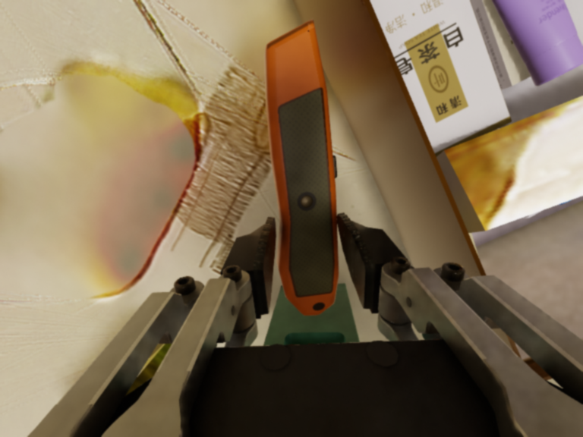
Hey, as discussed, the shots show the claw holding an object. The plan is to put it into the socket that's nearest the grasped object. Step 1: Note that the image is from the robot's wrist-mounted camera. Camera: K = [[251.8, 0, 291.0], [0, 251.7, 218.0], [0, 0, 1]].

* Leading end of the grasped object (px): (312, 309)
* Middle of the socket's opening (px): (314, 344)
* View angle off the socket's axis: 51.9°
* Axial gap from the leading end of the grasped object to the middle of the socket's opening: 20 mm
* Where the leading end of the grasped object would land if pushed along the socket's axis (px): (314, 337)
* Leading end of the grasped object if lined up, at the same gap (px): (312, 315)
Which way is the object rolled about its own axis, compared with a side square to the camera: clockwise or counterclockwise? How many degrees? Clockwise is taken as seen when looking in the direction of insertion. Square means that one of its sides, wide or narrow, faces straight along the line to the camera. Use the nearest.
Counterclockwise, 11.4°
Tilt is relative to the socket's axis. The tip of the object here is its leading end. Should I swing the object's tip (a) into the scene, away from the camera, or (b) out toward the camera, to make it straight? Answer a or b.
b
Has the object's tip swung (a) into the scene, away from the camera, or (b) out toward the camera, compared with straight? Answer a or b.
a
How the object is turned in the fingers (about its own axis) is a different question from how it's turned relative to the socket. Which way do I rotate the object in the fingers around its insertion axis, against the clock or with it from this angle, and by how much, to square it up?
With the clock, 10.3°
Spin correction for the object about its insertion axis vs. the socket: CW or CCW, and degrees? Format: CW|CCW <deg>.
CW 15.2
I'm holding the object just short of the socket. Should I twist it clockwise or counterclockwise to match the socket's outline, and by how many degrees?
Clockwise, 15.2 degrees.
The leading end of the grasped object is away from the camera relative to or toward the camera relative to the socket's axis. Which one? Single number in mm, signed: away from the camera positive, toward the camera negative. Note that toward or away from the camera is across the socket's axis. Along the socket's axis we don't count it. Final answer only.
+6
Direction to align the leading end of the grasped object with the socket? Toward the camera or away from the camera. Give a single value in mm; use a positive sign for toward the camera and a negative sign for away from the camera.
+6
